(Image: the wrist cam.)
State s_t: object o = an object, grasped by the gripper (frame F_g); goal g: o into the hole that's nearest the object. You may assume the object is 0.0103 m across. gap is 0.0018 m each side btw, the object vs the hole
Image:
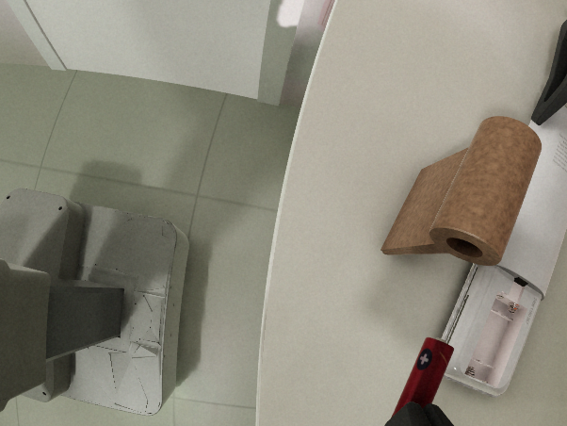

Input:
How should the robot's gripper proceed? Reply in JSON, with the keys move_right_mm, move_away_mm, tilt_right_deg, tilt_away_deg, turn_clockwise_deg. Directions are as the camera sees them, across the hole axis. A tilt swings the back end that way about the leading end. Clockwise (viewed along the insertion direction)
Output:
{"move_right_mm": -5.0, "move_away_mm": 1.8, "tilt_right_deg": -1, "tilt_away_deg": 1, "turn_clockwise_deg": 0}

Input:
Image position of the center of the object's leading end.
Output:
(441, 339)

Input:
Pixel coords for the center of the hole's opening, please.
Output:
(464, 247)

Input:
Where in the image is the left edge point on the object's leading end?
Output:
(427, 333)

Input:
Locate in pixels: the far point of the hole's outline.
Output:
(462, 253)

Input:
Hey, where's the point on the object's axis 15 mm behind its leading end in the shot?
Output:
(423, 381)

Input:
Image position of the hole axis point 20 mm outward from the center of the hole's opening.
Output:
(442, 299)

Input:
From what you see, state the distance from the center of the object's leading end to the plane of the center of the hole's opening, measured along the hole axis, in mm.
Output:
32.6

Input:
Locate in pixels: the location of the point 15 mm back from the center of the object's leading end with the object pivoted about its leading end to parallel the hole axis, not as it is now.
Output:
(423, 381)

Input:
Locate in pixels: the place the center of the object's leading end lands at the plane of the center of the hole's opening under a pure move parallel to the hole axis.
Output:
(478, 251)
